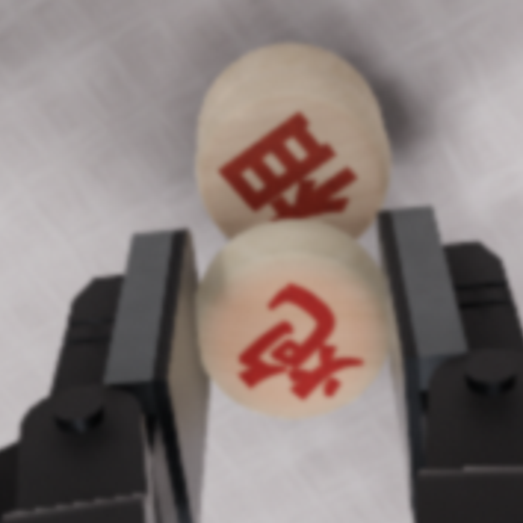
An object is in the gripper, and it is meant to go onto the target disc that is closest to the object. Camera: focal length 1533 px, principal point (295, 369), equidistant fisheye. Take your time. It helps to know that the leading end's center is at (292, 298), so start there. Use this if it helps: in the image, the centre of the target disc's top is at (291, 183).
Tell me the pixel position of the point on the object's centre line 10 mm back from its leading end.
(293, 339)

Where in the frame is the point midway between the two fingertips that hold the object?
(292, 314)

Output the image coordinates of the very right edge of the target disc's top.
(385, 193)

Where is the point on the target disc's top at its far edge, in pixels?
(283, 266)

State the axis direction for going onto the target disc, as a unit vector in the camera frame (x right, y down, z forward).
[0.05, -0.52, 0.85]

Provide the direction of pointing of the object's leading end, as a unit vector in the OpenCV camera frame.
[-0.02, -0.53, 0.85]

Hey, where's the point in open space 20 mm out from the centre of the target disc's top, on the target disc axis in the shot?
(283, 258)

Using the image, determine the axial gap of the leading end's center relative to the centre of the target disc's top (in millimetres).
3.2 mm

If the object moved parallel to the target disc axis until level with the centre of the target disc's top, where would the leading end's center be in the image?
(293, 286)

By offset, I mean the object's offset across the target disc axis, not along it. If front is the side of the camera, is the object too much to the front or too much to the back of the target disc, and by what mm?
Too much to the back, 14.3 mm.

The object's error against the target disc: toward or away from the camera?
Away

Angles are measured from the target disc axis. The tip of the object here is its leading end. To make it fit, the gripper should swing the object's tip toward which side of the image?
Right

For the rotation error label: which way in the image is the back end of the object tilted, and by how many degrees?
Right, 4°
